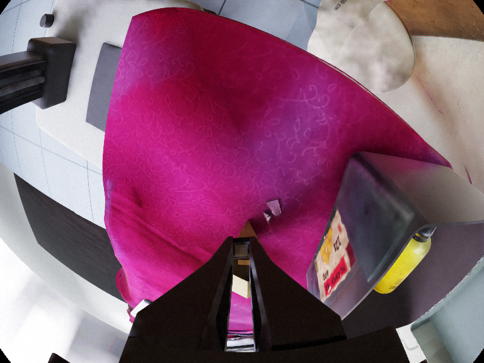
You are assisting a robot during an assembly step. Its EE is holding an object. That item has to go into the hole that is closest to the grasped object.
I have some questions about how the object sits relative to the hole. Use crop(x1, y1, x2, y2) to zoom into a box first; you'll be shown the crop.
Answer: crop(190, 210, 290, 310)
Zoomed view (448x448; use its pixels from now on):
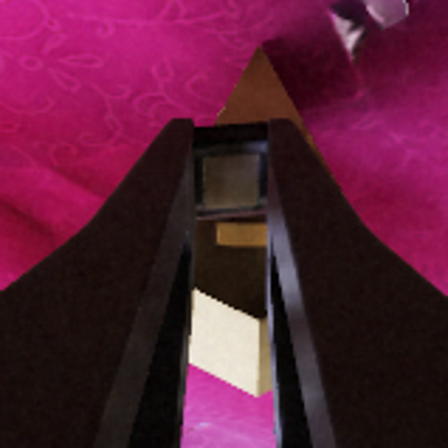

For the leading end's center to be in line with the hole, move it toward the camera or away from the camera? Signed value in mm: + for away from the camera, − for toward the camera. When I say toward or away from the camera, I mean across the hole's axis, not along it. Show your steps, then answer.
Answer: Leading end at [230, 210], hole at [259, 234]
Gap along the axis ≈ 3.0 mm
Pushed straight in, it lands at [230, 223]
Its miss has a component of 11.6 px away from the camera
Scale that way ≈ 5.7 px/mm
Offset = 11.6 / 5.7 = 2.0 mm
So: -2.0

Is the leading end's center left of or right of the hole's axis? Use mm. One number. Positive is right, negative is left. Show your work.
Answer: Leading end at [230, 210], hole at [259, 234]
Gap along the axis ≈ 3.0 mm
Pushed straight in, it lands at [230, 223]
Its miss has a component of 28.3 px left
Scale that way ≈ 7.26 px/mm
Offset = 28.3 / 7.26 = 3.9 mm
So: -3.9

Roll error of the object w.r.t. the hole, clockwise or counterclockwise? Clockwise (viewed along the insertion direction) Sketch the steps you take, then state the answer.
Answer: Across its leading end, its midline runs from [191, 213] to [269, 206]
Matched to the hole, that would run from [191, 209] to [269, 210]
So it's rolled about 7° counterclockwise
So: Counterclockwise

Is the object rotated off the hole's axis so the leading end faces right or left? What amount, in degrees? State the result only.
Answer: 0 degrees
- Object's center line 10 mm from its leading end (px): [229, 162]
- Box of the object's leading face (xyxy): [190, 198, 270, 221]
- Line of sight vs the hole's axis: 36 degrees
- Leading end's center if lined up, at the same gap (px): [259, 221]
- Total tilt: 1 degree
